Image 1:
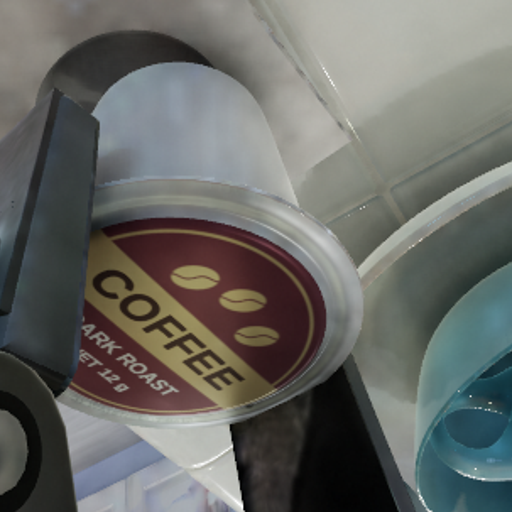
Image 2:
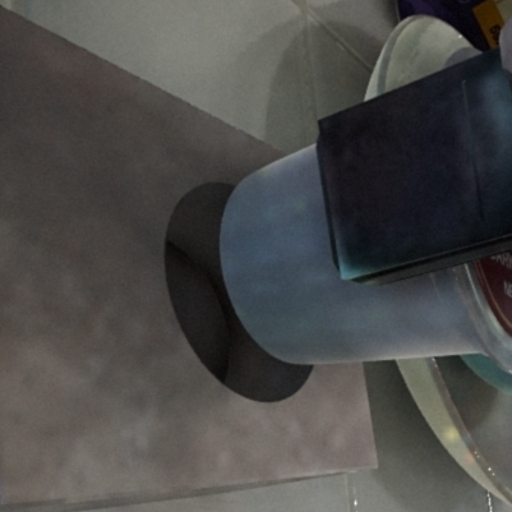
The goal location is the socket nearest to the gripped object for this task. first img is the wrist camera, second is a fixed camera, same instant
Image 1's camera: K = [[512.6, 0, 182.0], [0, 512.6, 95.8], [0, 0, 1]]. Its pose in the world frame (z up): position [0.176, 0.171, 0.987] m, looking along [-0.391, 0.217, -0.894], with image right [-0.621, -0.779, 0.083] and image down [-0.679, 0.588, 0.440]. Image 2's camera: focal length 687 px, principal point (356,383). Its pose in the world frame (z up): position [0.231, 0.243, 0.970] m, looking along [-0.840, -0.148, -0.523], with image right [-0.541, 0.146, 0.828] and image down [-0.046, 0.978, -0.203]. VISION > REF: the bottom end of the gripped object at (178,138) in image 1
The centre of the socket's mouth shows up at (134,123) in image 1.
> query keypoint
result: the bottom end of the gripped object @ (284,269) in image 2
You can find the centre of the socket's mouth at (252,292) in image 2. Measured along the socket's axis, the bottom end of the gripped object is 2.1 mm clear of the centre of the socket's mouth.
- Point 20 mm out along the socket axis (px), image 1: (134,177)
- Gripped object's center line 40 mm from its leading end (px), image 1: (174,295)
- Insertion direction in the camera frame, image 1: [-0.08, -0.44, 0.89]
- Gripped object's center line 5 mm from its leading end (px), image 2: (305,264)
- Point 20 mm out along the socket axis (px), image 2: (340,260)
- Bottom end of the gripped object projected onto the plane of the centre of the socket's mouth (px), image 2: (276,272)
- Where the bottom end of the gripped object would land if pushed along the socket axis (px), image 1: (177,133)
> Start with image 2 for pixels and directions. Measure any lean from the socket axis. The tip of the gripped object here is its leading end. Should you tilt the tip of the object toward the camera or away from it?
toward
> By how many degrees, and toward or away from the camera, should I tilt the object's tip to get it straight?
3 degrees, toward the camera.
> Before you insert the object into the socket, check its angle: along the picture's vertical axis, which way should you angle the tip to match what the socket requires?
Down
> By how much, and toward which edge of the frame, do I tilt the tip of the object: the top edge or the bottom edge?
5° toward the bottom edge
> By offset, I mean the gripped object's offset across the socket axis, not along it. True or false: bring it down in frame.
True
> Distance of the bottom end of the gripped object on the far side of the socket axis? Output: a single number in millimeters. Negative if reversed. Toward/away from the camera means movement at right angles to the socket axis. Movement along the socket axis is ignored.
+9.5
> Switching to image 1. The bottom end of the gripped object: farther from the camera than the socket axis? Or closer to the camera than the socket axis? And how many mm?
Farther, 3.4 mm
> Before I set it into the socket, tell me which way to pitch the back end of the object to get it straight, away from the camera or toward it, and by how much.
Toward the camera by 3°
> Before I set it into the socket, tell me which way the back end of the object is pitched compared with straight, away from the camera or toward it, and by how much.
Away from the camera by 3°
